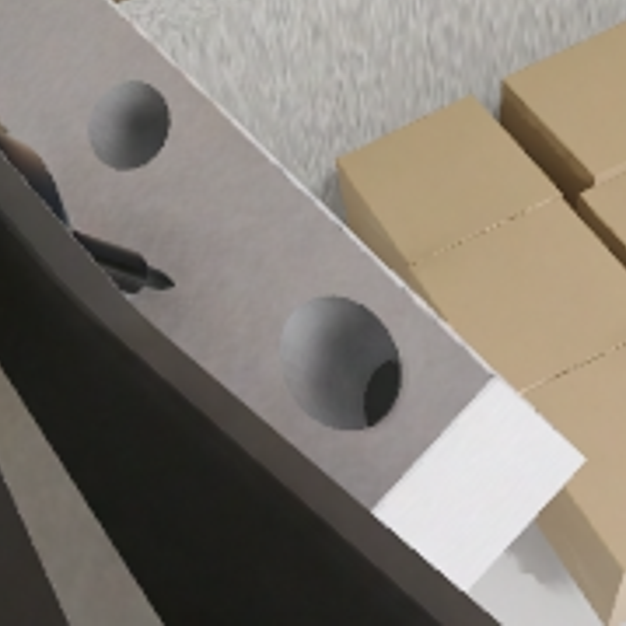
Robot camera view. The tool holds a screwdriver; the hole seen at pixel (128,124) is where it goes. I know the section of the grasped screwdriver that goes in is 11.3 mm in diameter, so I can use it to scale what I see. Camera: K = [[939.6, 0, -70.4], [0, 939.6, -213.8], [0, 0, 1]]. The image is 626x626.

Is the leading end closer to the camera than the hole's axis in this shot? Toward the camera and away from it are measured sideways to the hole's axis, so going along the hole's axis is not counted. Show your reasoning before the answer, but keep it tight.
Leading end at (172, 284), hole at (128, 124)
Gap along the axis ≈ 3.9 mm
Pushed straight in, it lands at (185, 292)
Its miss has a component of 134.3 px closer to the camera
Scale that way ≈ 6.62 px/mm
Offset = 134.3 / 6.62 = 20.3 mm
Final answer: yes

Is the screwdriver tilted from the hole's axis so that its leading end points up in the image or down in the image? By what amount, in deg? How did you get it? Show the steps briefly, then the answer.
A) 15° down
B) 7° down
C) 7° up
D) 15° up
Leading end at (172, 284)
10 mm back along its center line: (130, 271)
If it were straight, that would be at (136, 261)
The difference has a component of 11.4 px down in the image
At about 8.47 px/mm, that's 11.4 / 8.47 = 1.3 mm
Its back end leans asin(1.3 / 10) = 7° that way, so its leading end points up in the image
Final answer: C

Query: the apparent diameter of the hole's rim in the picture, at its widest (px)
92

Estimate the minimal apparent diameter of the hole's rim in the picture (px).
80

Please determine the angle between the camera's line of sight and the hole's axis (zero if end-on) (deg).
34

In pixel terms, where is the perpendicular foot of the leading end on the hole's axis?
(116, 114)
